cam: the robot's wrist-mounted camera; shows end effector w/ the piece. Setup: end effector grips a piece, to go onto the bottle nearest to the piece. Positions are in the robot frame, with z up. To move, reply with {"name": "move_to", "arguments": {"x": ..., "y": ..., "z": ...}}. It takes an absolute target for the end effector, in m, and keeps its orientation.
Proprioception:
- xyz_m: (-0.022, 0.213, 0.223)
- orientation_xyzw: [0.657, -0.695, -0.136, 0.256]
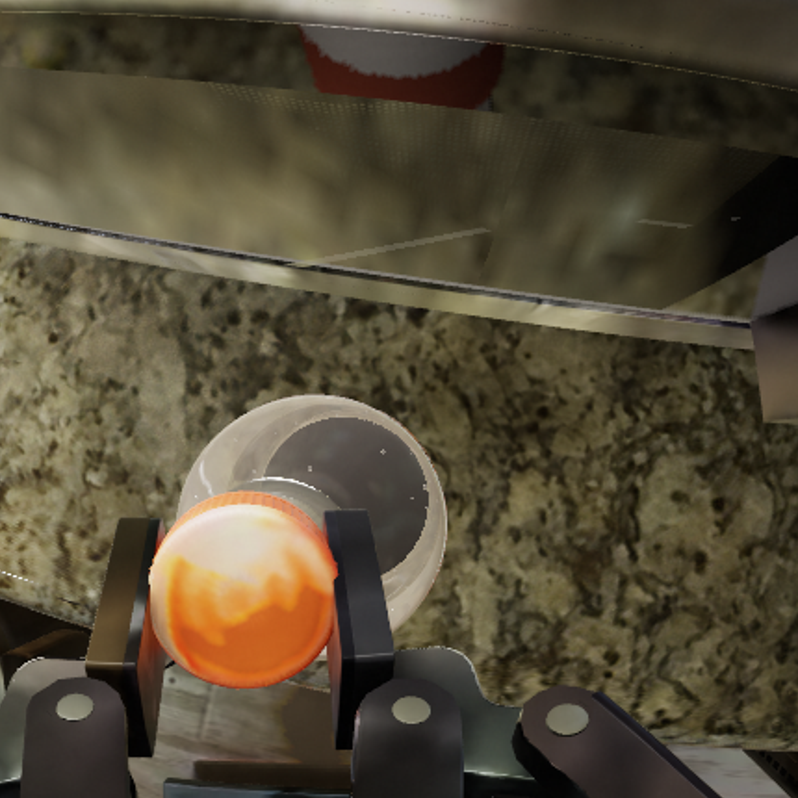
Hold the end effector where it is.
{"name": "move_to", "arguments": {"x": -0.022, "y": 0.213, "z": 0.223}}
